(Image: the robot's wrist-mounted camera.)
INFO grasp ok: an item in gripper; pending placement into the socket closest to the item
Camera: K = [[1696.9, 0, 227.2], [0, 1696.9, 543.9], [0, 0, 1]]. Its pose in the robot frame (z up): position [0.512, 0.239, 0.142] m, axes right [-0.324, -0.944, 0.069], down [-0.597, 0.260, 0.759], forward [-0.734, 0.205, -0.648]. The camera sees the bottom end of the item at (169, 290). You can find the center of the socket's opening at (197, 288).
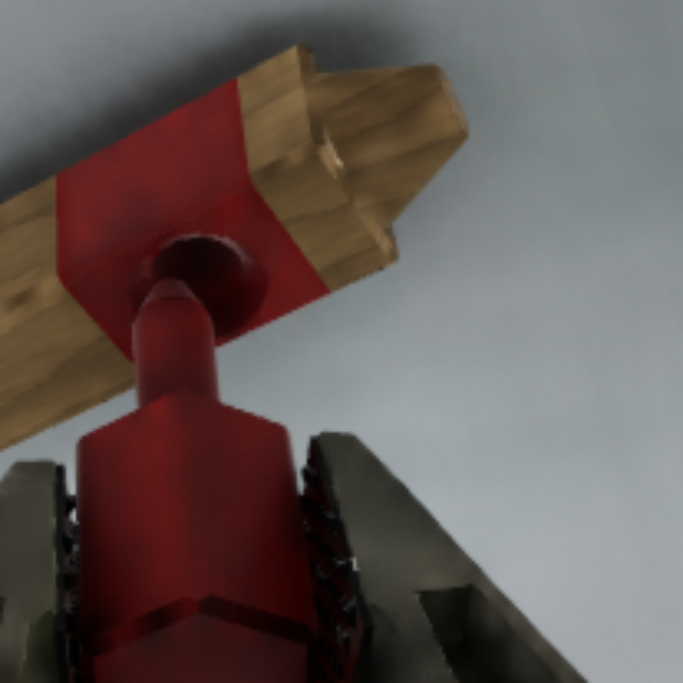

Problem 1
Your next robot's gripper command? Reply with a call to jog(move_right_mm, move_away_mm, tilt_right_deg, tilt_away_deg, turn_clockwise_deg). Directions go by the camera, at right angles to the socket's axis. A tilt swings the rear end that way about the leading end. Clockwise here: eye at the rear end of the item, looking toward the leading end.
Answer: jog(2.5, 2.3, 0, 1, 0)

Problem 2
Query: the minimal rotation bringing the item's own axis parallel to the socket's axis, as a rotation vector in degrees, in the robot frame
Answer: [-1, -1, 0]

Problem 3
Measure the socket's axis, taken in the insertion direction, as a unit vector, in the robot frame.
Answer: [0.00, 0.00, -1.00]

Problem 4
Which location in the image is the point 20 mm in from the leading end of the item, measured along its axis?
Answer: (182, 450)

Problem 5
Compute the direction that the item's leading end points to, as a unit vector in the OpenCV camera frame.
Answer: [-0.07, -0.75, 0.66]

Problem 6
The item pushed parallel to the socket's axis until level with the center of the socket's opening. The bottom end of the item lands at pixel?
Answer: (168, 271)

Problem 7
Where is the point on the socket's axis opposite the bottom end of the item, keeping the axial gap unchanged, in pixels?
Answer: (199, 307)
